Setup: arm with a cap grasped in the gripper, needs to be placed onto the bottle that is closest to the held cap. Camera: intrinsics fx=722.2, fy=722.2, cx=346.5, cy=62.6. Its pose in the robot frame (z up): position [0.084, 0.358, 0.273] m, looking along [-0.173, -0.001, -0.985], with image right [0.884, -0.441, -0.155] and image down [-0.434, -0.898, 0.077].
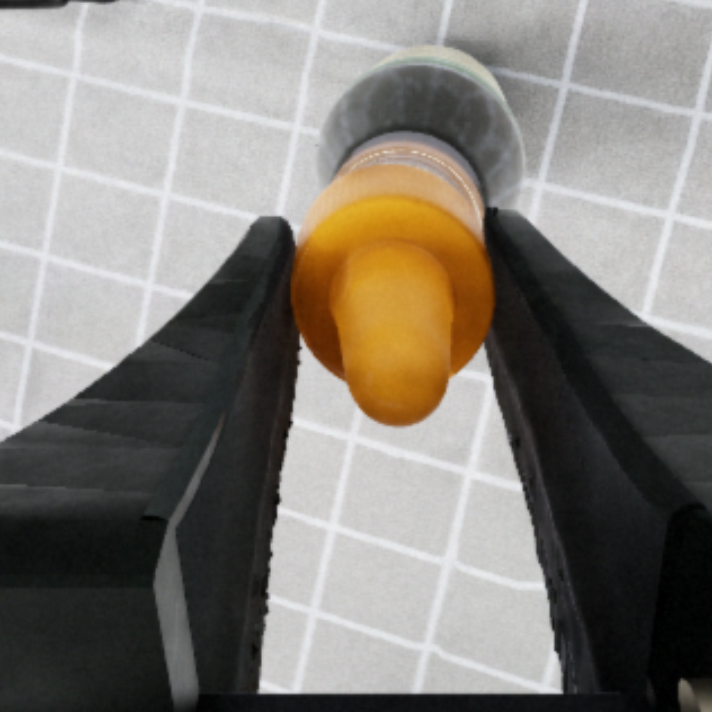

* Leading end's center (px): (390, 255)
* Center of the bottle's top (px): (401, 226)
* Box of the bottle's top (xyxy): [335, 159, 469, 291]
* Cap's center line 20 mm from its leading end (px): (393, 302)
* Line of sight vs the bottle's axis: 18 degrees
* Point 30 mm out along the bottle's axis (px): (385, 285)
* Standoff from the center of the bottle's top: 1.75 cm
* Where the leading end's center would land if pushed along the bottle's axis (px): (399, 224)
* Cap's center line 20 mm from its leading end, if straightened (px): (376, 303)
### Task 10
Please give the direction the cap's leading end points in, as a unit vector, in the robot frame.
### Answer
[-0.11, 0.04, -0.99]
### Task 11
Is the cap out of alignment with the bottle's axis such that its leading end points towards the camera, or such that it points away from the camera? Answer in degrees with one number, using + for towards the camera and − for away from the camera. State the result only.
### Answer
-2
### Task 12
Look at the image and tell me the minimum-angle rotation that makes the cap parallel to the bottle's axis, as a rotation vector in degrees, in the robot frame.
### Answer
[-3, -6, 0]
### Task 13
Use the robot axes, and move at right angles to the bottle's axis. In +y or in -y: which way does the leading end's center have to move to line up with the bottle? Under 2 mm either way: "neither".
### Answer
neither
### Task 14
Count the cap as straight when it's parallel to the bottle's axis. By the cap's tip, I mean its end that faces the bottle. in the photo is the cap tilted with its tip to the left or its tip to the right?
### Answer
left
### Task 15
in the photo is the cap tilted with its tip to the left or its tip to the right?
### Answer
left
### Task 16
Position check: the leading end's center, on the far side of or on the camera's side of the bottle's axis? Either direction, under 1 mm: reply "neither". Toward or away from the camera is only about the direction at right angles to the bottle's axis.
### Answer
neither
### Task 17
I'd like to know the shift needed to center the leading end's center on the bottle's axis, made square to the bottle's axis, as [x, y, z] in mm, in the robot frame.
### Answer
[0.3, -0.5, 0.0]
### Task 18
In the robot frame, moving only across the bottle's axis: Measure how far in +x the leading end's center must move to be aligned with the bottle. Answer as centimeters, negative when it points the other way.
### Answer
0.03
